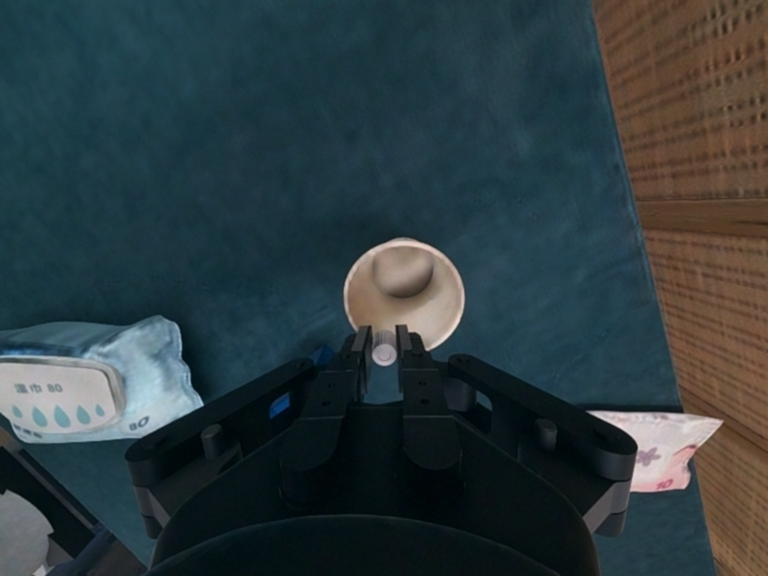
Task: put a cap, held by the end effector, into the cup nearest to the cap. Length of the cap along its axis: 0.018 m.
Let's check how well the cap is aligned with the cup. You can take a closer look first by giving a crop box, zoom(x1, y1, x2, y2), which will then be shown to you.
zoom(270, 170, 540, 440)
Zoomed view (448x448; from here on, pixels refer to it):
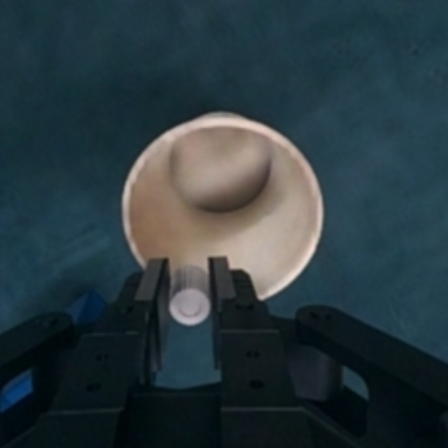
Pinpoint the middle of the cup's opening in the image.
x=220, y=218
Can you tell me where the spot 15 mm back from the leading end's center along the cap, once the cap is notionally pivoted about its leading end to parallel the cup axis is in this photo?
x=188, y=302
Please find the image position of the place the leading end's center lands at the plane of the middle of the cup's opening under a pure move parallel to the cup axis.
x=190, y=278
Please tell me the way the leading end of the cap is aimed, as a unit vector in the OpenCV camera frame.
[0.01, -0.29, 0.96]
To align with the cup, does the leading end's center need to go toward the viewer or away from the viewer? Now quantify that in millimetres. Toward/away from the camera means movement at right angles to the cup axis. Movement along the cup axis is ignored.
Toward, 24.2 mm
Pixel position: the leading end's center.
x=190, y=282
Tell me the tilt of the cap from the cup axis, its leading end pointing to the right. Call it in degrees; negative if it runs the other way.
-2
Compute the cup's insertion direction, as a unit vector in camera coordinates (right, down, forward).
[0.04, -0.29, 0.96]
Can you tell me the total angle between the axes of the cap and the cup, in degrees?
2°
